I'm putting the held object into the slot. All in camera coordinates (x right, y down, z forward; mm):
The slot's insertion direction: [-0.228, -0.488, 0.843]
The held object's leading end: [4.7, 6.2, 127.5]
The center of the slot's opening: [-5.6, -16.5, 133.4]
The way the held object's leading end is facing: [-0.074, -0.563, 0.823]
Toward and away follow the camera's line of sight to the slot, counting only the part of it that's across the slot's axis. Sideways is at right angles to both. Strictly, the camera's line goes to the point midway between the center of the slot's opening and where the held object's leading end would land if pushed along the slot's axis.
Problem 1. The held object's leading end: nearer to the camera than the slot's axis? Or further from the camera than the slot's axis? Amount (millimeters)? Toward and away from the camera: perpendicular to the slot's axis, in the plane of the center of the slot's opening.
Further, 17.9 mm
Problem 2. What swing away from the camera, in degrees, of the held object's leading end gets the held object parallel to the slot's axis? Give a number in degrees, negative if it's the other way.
1
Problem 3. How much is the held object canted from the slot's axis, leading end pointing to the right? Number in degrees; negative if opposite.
10
